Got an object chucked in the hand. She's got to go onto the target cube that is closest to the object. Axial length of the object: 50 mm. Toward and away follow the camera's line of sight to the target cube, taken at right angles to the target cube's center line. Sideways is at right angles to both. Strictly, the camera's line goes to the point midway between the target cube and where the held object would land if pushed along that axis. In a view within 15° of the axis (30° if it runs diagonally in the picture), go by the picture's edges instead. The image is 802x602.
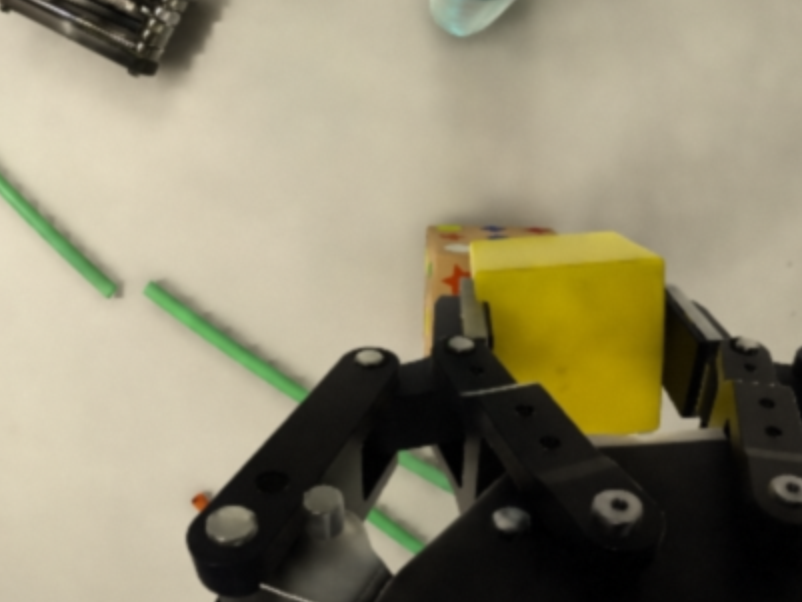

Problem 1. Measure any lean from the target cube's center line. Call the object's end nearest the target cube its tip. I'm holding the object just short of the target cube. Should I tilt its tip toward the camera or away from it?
Toward the camera.
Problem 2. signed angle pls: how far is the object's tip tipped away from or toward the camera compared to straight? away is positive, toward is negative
+5°
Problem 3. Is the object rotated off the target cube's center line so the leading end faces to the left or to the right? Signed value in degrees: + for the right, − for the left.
+2
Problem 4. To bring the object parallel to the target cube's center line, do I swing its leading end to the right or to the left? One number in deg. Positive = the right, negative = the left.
-2
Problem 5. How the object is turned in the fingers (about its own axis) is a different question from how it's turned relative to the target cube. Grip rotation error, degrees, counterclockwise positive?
+6°
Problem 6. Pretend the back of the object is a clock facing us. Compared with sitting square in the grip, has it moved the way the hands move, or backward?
It has moved backward, 6°.
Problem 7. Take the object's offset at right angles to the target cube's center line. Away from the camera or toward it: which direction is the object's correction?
Away from the camera.
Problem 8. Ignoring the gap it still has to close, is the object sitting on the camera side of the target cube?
Yes
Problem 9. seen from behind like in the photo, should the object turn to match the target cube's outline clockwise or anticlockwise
clockwise
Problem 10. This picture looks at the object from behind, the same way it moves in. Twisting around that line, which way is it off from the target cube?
Counterclockwise.
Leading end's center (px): (546, 307)
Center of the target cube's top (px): (506, 332)
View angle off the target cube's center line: 24°
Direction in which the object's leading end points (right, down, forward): [0.05, -0.14, 0.99]
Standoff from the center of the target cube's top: 5 mm
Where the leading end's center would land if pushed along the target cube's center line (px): (543, 302)
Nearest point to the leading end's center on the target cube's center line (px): (508, 337)
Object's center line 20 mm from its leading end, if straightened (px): (560, 328)
